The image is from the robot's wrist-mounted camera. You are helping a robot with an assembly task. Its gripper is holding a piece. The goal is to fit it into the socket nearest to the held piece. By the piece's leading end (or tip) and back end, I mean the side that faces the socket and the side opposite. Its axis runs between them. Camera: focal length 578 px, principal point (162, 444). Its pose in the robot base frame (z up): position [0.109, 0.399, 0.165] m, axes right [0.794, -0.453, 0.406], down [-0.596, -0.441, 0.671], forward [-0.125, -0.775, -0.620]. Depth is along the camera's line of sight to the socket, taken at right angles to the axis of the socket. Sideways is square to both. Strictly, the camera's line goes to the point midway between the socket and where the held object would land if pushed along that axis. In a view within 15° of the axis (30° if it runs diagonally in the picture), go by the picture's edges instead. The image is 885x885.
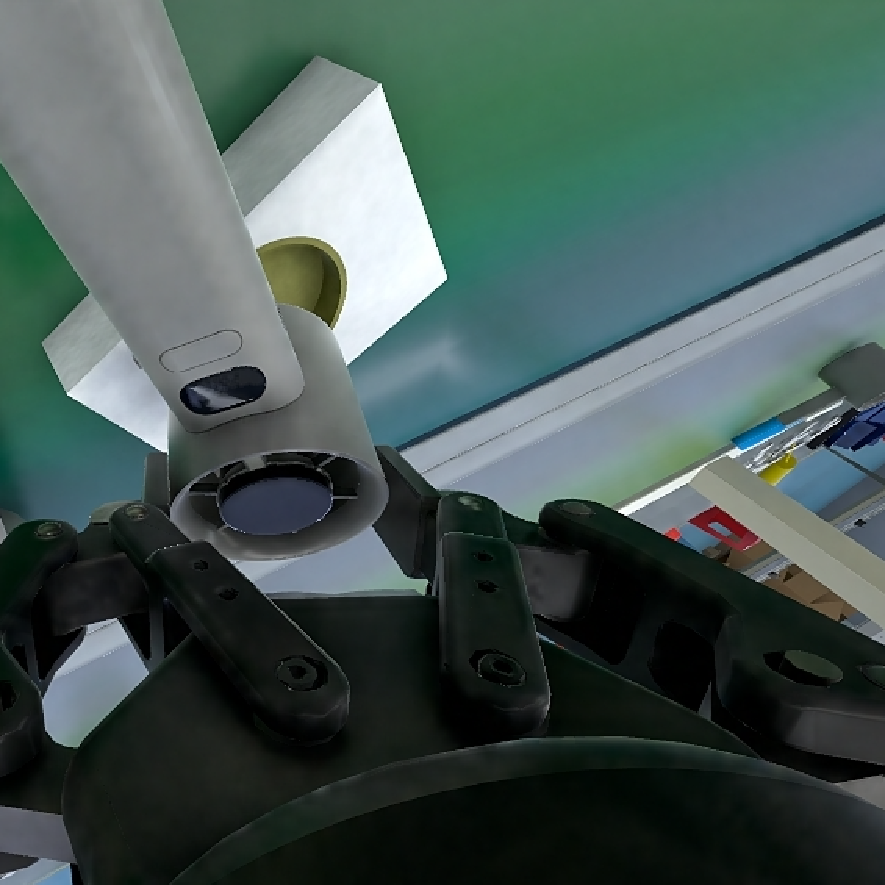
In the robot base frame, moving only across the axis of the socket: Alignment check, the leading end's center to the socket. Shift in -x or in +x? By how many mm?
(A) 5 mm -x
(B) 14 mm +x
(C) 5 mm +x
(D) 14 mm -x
B
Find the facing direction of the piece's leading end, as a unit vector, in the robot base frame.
[0.37, -0.11, -0.92]
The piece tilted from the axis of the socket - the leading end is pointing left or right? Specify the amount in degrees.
right, 21°
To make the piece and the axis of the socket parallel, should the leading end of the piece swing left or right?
left
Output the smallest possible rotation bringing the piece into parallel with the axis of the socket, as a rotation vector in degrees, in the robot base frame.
[6, 22, 0]
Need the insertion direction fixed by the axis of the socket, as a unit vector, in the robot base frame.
[0.00, 0.00, -1.00]
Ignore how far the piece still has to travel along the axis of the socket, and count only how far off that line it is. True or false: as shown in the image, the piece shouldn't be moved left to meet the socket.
True
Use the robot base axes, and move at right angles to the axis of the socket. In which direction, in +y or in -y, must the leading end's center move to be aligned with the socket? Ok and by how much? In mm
-y, 4 mm
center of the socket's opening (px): (268, 324)
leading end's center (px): (252, 369)
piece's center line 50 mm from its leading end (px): (274, 501)
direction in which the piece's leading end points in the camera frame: [-0.03, -0.79, 0.61]
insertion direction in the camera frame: [-0.41, -0.67, 0.62]
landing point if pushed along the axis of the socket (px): (230, 343)
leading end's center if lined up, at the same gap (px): (292, 348)
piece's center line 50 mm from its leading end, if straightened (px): (345, 478)
